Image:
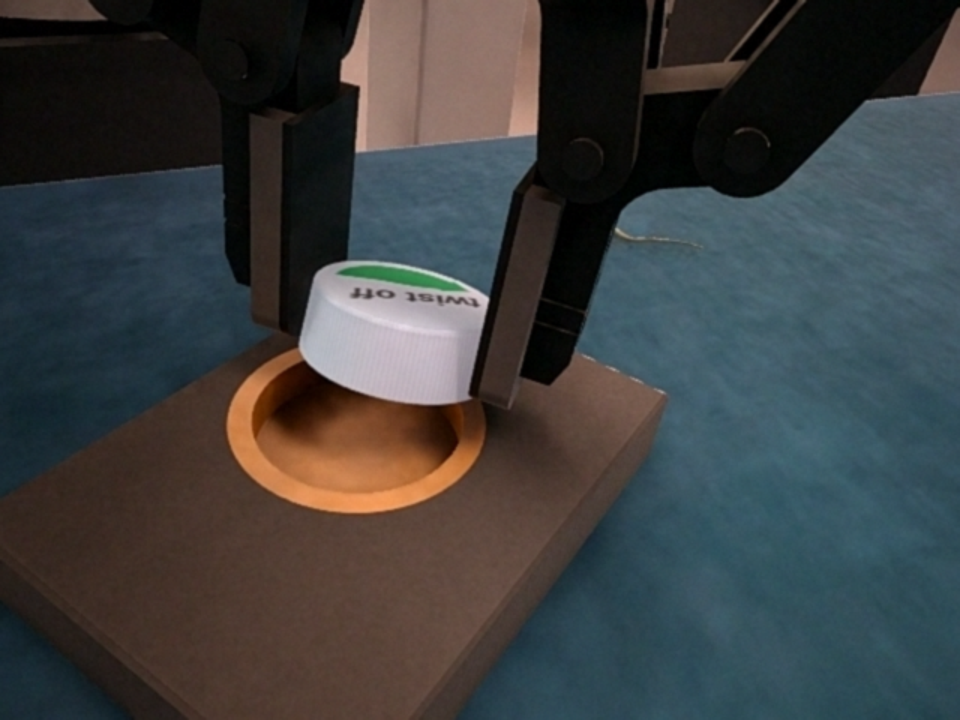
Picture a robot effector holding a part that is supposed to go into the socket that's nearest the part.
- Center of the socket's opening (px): (359, 414)
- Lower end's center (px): (395, 359)
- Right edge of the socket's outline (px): (463, 417)
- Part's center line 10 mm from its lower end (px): (407, 305)
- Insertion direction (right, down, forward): [-0.11, 0.78, 0.61]
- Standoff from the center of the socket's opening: 7 mm
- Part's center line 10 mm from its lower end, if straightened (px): (398, 311)

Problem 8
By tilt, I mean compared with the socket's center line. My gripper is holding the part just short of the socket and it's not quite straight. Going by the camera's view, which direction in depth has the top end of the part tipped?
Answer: Away from the camera

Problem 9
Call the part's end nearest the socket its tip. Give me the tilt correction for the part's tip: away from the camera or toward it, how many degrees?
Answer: Away from the camera, 15°

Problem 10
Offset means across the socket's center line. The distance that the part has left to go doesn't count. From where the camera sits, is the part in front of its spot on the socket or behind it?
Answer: behind

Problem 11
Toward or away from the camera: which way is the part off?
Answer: Away from the camera

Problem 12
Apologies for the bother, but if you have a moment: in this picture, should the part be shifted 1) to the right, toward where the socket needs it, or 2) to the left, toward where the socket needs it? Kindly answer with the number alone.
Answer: 2

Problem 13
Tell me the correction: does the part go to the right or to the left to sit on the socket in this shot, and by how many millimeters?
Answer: To the left, 6 millimeters

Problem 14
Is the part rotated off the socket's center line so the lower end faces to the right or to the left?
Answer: Left

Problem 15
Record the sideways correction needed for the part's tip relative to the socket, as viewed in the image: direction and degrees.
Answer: Right, 9°
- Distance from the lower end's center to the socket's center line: 9 mm
